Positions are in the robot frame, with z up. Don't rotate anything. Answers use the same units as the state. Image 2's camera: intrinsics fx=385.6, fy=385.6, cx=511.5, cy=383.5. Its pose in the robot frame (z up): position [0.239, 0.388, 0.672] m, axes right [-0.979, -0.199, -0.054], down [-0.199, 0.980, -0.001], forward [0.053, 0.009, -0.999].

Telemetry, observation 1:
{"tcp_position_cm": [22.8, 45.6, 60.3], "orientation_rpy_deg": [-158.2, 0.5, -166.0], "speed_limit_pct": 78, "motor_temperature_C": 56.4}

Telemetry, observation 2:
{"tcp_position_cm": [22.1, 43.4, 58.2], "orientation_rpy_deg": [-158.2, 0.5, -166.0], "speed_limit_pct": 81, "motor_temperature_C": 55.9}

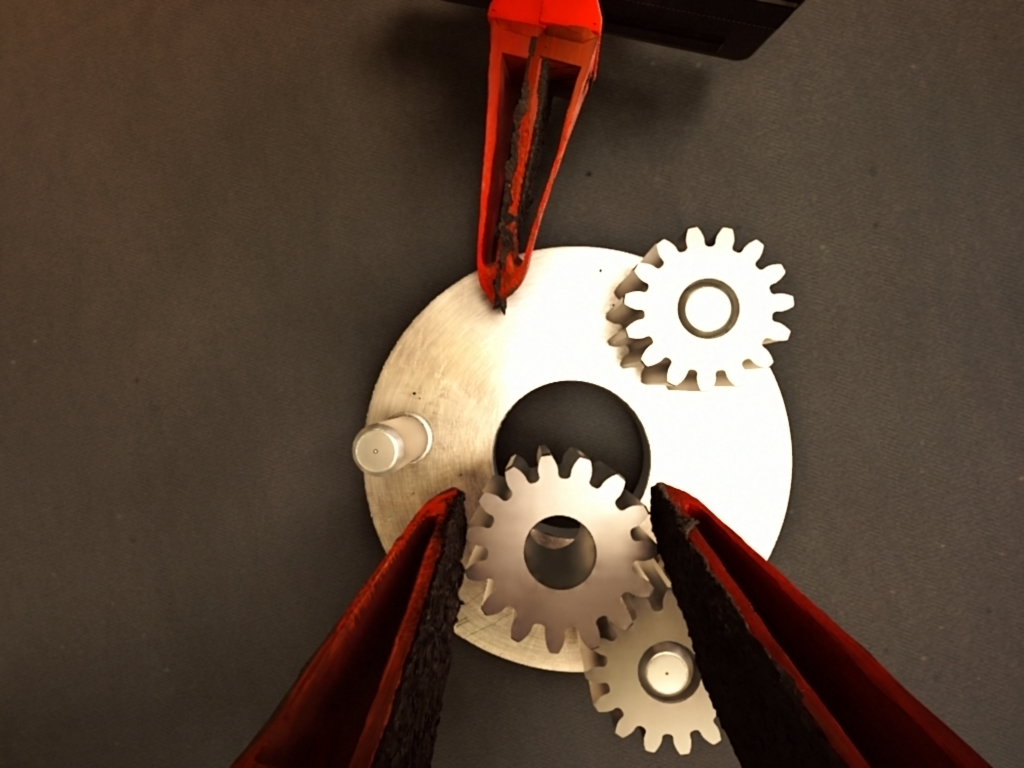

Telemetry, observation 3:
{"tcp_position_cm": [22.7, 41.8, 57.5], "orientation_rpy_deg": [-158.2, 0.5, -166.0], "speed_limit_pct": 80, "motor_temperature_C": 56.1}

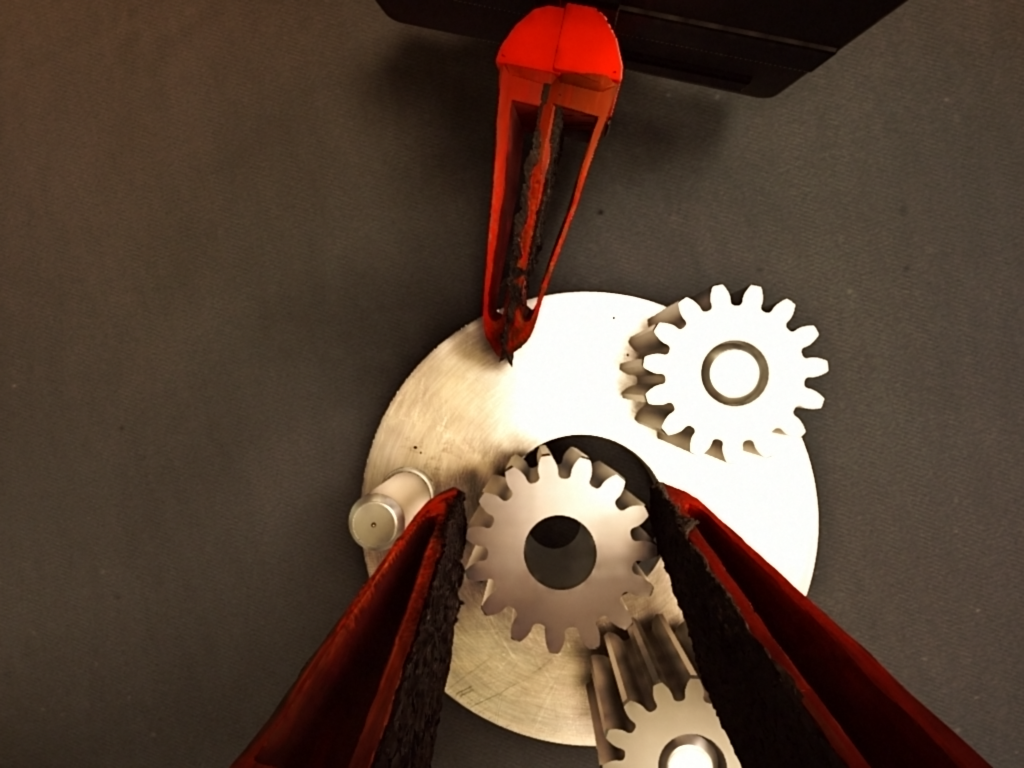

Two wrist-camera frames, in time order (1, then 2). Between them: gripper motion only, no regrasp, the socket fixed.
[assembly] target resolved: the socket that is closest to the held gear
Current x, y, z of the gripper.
[22.7, 41.8, 57.5]
